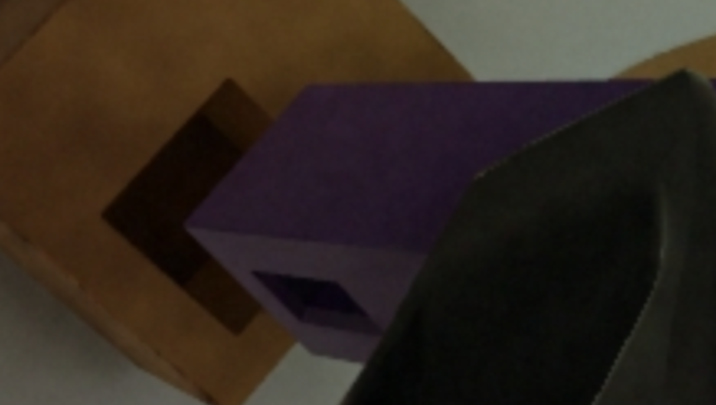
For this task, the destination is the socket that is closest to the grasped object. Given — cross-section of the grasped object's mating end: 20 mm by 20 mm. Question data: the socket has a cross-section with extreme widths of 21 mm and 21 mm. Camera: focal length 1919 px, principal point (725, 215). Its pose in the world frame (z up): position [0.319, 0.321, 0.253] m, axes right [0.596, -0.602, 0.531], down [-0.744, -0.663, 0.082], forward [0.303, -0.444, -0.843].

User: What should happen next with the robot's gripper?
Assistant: Tilt the grasped object's back end 4.1° toward the bottom of the picture and 8.4° nearer to the camera, pivoting on its leading end. Move the grasped object 1 mm toward the bottom of the picture. Then push it straight in.

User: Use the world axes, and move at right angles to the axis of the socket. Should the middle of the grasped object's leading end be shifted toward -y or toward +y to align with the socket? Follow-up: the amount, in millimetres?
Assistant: 0 mm

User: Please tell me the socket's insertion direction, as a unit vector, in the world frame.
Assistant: [0.00, 0.00, -1.00]

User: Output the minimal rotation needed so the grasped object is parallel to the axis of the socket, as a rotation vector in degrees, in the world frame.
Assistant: [-5, -8, 0]

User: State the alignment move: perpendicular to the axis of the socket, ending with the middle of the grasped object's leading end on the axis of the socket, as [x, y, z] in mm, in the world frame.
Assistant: [-0.7, -0.1, 0.0]

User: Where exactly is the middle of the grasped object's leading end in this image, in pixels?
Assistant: (301, 218)

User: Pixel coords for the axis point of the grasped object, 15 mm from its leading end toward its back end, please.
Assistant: (377, 225)

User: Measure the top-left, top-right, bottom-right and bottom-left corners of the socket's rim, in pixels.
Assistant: (228, 76), (357, 200), (236, 337), (98, 215)

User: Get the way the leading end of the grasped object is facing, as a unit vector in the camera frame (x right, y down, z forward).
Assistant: [-0.66, -0.04, 0.75]

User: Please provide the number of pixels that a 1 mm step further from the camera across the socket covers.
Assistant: 8.7

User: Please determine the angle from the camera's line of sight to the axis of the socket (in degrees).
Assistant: 18.3°

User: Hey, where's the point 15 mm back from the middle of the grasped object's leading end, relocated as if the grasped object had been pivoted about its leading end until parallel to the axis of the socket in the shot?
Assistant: (354, 231)

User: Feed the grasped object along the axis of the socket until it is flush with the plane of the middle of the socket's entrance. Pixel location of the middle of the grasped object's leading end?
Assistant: (236, 202)
